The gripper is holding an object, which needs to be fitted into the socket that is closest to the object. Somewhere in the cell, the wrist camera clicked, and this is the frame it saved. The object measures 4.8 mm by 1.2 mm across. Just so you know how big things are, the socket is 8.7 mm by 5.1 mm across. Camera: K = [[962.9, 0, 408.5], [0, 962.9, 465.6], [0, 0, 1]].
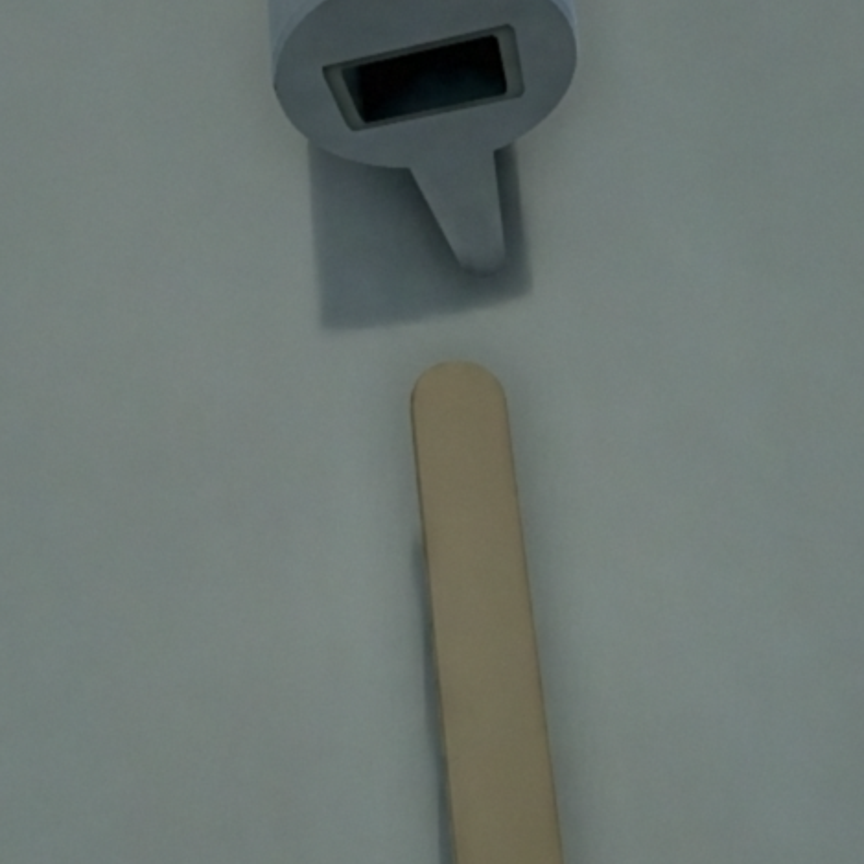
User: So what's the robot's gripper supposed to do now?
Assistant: Turn the object 16.2° counterclockwise, as seen from its rear end. Then guide it straight in.
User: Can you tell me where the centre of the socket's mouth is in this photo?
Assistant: (426, 81)
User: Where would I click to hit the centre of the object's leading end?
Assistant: (453, 364)
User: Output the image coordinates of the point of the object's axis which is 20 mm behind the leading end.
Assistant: (498, 773)
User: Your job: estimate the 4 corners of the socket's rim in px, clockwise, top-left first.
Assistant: (338, 68), (497, 33), (508, 93), (362, 123)
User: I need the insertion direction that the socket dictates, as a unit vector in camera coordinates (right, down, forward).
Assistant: [-0.08, -0.96, 0.27]
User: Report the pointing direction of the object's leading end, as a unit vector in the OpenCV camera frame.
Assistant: [-0.09, -0.96, 0.27]
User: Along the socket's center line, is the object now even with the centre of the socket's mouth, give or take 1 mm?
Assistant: no
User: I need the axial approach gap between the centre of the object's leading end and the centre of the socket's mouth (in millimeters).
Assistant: 17 mm
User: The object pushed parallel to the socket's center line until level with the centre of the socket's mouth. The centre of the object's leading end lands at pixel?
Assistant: (423, 80)
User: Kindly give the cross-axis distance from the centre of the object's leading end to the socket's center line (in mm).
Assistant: 0 mm
